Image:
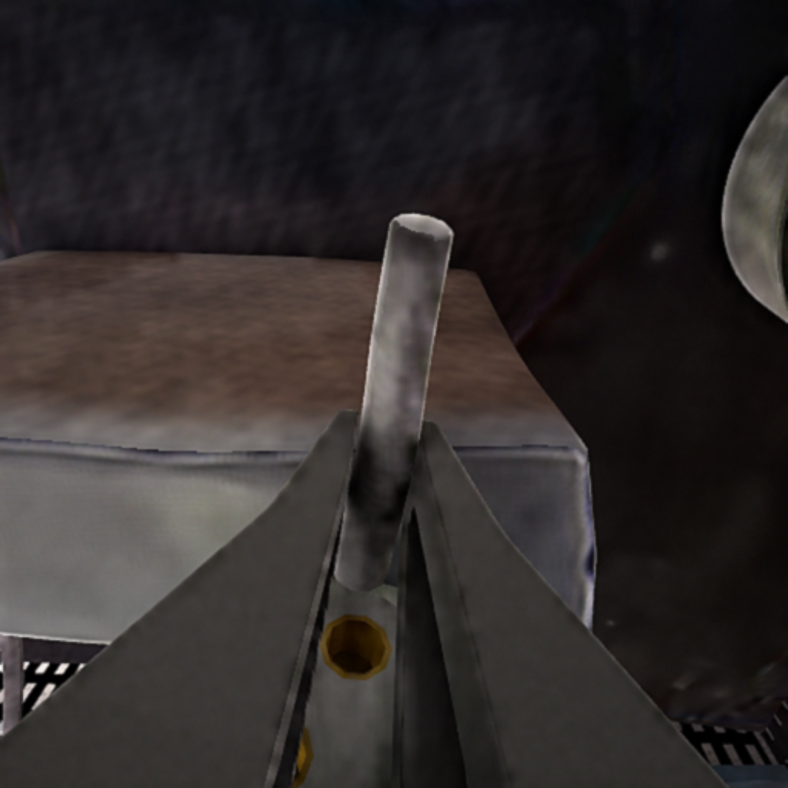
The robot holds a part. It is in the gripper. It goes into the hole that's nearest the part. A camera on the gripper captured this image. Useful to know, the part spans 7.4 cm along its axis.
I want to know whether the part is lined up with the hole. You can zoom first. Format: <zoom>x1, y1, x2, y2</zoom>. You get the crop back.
<zoom>150, 370, 530, 750</zoom>
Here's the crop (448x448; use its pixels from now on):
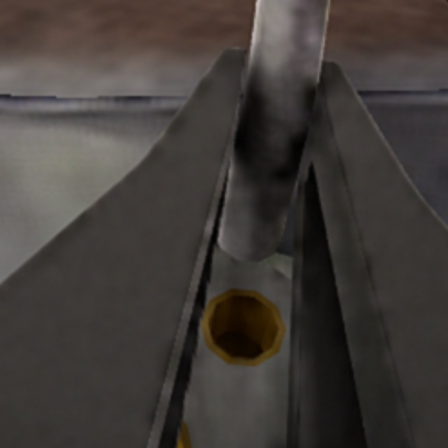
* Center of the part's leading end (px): (247, 236)
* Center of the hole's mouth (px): (243, 325)
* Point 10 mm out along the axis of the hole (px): (250, 295)
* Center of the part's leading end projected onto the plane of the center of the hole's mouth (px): (237, 284)
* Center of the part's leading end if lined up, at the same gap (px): (254, 278)
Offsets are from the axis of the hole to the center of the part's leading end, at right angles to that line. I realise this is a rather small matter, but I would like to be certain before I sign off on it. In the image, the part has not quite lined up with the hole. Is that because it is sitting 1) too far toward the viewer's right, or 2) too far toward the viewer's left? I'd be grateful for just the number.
2
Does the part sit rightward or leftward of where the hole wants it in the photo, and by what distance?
Leftward, 2.8 mm
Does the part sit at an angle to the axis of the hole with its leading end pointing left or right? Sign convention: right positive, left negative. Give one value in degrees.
0
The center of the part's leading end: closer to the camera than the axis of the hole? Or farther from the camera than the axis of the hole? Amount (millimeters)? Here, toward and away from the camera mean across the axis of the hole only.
7.6 mm farther
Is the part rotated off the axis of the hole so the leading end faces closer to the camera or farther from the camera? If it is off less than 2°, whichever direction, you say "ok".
ok
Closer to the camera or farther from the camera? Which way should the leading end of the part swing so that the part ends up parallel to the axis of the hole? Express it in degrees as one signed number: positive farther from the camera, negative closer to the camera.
0
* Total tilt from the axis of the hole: 1°
